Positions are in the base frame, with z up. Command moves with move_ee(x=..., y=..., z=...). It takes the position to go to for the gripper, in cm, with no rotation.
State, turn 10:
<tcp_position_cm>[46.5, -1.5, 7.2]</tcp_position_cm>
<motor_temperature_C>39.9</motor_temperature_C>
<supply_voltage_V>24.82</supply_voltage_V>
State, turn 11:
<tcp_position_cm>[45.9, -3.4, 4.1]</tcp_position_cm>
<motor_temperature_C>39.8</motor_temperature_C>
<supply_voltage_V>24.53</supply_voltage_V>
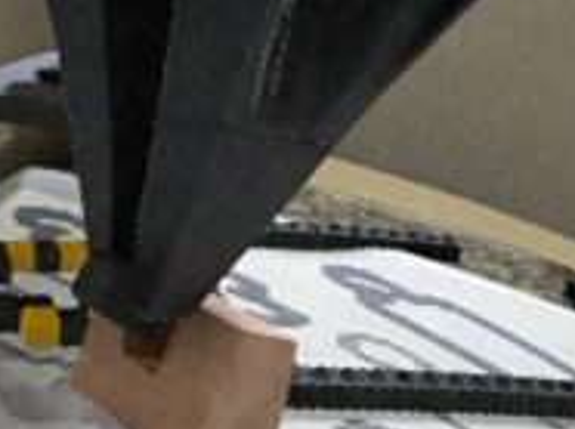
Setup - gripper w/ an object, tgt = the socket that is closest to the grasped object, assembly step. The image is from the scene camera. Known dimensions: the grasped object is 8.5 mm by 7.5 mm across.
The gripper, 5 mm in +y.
move_ee(x=45.9, y=-2.9, z=4.1)
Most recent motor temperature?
39.8 C
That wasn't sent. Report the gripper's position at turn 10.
[46.5, -1.5, 7.2]
